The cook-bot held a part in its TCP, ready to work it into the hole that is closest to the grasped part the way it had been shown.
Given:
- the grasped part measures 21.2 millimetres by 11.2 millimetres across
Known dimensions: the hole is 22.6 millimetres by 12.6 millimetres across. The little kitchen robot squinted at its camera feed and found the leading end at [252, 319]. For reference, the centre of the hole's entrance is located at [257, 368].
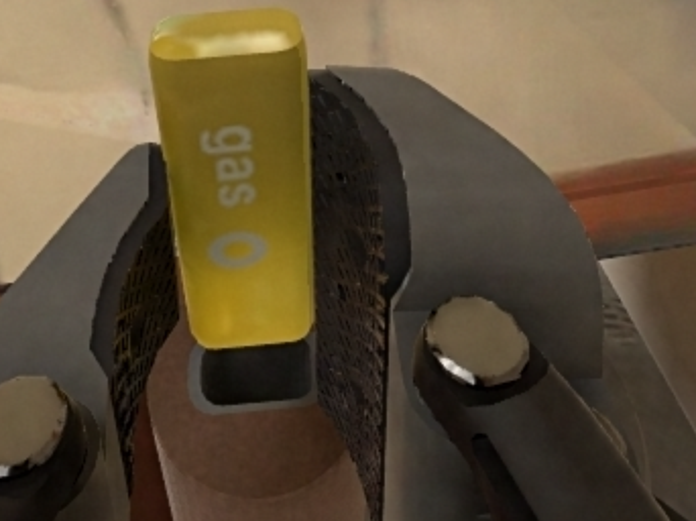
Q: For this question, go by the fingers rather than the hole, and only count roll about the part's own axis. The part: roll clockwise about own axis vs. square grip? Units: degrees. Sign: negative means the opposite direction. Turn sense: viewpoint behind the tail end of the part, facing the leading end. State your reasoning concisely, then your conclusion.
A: Across its leading end, its midline runs from [193, 325] to [311, 313]
Square in the fingers, that would run from [193, 324] to [311, 314]
So it's rolled about 0°
Answer: 0

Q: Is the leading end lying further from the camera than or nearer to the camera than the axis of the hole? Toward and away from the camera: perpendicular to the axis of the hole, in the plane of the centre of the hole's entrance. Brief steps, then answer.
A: Leading end at [252, 319], hole at [257, 368]
Gap along the axis ≈ 25.6 mm
Pushed straight in, it lands at [260, 404]
Its miss has a component of 35.6 px nearer to the camera
Scale that way ≈ 5.4 px/mm
Offset = 35.6 / 5.4 = 6.6 mm
Answer: nearer

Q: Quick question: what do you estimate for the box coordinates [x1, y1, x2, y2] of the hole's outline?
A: [200, 334, 314, 405]

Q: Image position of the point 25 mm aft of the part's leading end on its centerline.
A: [243, 218]

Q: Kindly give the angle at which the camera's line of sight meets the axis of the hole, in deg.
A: 30

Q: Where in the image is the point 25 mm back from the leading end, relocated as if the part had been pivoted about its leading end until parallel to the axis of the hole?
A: [242, 219]

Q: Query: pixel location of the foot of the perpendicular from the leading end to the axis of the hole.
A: [249, 284]
